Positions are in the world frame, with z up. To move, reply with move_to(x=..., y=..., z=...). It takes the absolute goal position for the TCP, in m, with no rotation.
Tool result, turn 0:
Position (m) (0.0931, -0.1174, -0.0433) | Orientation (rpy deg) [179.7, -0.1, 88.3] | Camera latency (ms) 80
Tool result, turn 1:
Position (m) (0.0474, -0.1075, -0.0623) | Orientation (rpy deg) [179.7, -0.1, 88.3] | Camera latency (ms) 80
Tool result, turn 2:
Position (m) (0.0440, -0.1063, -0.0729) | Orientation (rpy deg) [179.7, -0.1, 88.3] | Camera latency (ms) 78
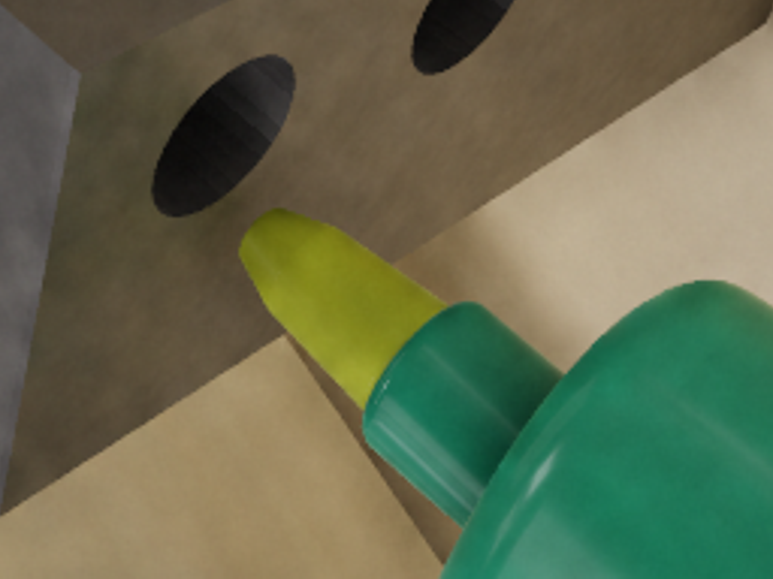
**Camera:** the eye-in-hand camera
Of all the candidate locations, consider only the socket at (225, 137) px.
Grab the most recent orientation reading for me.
[179.7, -0.1, 88.3]
